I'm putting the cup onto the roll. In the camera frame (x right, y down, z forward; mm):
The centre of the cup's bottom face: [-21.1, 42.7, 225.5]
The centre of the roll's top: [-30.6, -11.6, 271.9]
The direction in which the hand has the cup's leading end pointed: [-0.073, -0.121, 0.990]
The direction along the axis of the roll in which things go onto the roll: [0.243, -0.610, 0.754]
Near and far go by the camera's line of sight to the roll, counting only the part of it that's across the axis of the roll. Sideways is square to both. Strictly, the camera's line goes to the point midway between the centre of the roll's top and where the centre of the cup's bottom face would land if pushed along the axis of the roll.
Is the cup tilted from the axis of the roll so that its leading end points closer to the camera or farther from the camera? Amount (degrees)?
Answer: farther, 36.6°
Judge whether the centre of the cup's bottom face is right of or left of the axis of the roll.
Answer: right
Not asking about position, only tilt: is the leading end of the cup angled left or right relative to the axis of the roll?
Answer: left
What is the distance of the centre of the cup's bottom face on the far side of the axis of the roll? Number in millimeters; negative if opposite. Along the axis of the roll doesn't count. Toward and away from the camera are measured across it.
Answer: 2.0
